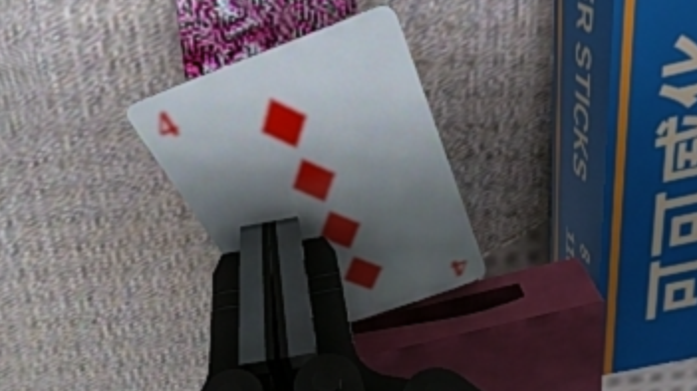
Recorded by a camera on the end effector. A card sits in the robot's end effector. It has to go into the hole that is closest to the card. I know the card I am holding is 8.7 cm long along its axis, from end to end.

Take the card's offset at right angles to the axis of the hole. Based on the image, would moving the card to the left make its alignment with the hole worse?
Yes

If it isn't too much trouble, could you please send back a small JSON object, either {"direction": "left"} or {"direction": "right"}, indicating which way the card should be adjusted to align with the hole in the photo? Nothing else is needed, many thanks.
{"direction": "right"}

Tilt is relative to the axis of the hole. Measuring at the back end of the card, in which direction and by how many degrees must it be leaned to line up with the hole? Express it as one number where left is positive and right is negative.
-7.5°

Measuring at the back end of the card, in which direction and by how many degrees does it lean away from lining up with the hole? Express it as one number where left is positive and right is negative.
+7.5°
